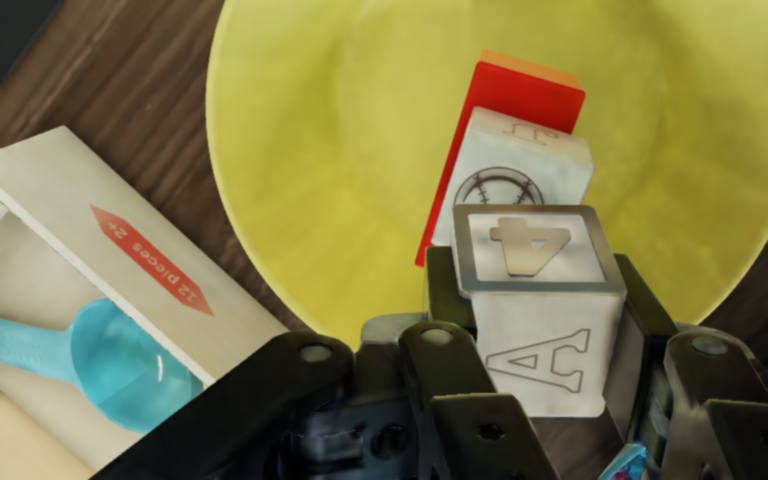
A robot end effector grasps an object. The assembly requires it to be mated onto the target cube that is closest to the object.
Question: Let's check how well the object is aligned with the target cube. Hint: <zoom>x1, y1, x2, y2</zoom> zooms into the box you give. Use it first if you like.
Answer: <zoom>380, 50, 720, 390</zoom>
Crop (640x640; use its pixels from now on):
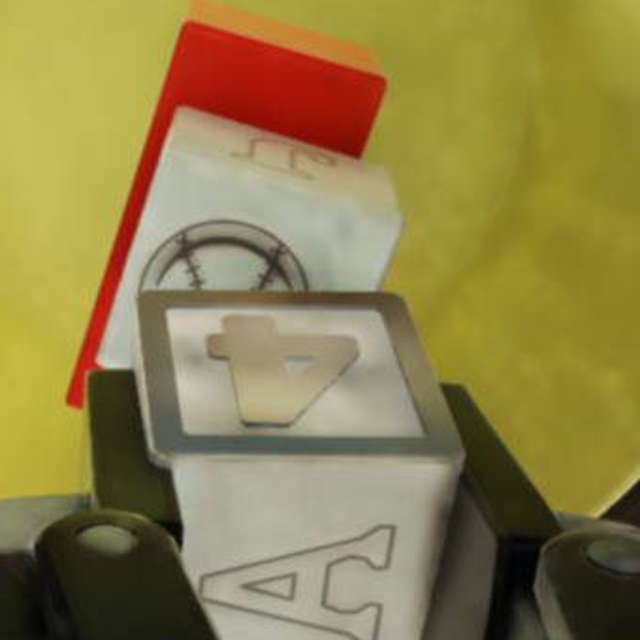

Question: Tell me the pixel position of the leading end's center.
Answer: [256, 403]

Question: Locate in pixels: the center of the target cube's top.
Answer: [244, 297]

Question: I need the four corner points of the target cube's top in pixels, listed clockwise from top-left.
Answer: [161, 146], [407, 222], [323, 441], [91, 367]

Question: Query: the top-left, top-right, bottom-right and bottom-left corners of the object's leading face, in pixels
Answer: [133, 287], [403, 288], [368, 509], [123, 508]

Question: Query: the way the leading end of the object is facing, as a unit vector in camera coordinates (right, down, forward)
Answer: [0.01, -0.53, 0.85]

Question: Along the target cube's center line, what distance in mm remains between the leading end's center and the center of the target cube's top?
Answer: 17 mm

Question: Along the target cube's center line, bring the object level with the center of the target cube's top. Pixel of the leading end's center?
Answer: [258, 356]

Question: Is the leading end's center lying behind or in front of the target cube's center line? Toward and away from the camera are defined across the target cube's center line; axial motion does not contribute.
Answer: behind

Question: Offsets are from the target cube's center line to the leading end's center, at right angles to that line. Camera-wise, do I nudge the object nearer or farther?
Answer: nearer

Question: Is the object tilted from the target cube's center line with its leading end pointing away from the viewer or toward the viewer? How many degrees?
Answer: 13.1° toward

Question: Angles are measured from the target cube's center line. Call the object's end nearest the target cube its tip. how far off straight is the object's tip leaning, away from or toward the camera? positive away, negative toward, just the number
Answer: -13.1°

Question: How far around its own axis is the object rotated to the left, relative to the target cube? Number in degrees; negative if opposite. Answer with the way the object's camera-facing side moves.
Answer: 14.3

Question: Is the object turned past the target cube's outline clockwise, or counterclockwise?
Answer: counterclockwise

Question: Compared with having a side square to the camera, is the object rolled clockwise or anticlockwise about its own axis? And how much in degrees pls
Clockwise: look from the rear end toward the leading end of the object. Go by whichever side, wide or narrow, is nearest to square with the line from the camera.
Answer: 15.5° clockwise

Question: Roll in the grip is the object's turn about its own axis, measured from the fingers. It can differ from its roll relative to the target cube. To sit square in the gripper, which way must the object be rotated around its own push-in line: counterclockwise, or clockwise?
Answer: It must be rotated clockwise, by 2.6 degrees.

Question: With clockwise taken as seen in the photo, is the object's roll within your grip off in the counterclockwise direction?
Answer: Yes

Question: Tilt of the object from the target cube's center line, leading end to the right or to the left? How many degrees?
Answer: 9.2° left

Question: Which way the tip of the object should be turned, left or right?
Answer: It should be turned to the right.
